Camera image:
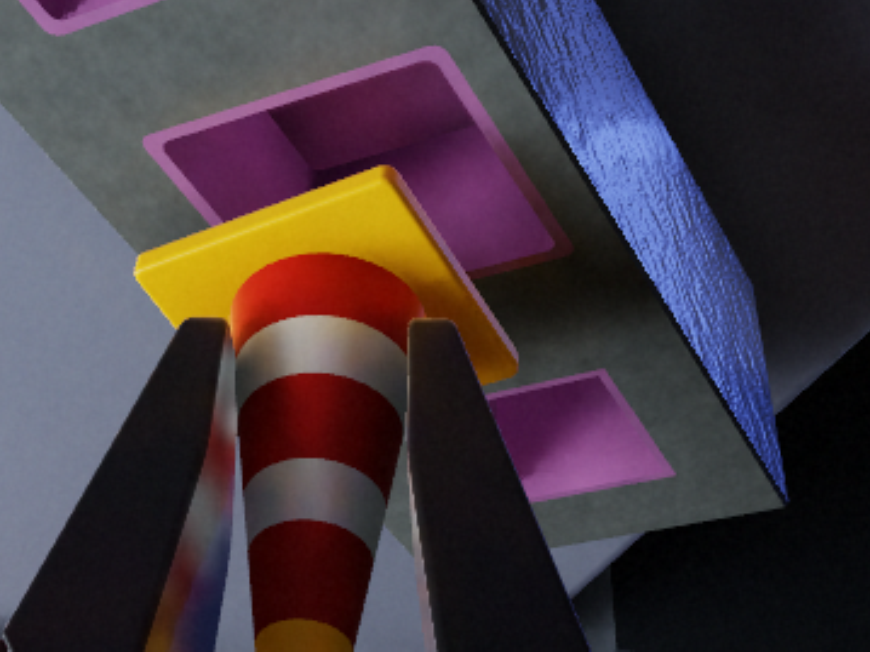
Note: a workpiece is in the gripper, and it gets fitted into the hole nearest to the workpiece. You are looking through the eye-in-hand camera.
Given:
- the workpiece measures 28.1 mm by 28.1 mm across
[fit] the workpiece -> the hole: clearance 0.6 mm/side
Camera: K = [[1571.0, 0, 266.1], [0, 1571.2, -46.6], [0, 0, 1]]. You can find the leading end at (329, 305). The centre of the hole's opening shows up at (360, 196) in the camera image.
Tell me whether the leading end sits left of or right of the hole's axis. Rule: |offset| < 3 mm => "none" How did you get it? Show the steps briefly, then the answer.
Leading end at (329, 305), hole at (360, 196)
Gap along the axis ≈ 7.7 mm
Pushed straight in, it lands at (334, 242)
Its miss has a component of 23.5 px left
Scale that way ≈ 10.04 px/mm
Offset = 23.5 / 10.04 = 2.3 mm
So: none
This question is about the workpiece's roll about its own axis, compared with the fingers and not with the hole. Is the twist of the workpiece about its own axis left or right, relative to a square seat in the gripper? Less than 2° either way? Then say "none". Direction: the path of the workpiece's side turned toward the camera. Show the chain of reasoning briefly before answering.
Across its leading end, its midline runs from (207, 346) to (459, 261)
Square in the fingers, that would run from (187, 304) to (474, 306)
So it's rolled about 25° left
So: Left
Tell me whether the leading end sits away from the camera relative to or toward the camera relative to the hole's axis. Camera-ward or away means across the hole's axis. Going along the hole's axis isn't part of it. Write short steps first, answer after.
Leading end at (329, 305), hole at (360, 196)
Gap along the axis ≈ 7.7 mm
Pushed straight in, it lands at (334, 242)
Its miss has a component of 47.8 px away from the camera
Scale that way ≈ 6.4 px/mm
Offset = 47.8 / 6.4 = 7.5 mm
So: Away
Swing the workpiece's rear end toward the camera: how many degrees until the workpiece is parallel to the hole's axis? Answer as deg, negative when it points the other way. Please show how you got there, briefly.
If it were straight, the workpiece would be seen about 54° from end-on
It's seen about 46° from end-on
Its rear end leans 54 - 46 = 8° toward the camera, so its leading end points away from the camera
So: -8
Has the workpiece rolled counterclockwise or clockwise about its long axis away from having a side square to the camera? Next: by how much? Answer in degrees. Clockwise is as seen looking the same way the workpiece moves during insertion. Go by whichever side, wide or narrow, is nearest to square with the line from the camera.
Counterclockwise, 32°
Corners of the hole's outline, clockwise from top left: (157, 144), (433, 57), (558, 248), (300, 313)
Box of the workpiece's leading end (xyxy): [132, 158, 522, 432]
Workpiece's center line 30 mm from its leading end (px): (309, 574)
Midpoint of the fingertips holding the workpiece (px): (311, 349)
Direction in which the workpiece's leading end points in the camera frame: [0.09, -0.55, 0.83]
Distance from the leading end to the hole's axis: 7.8 mm
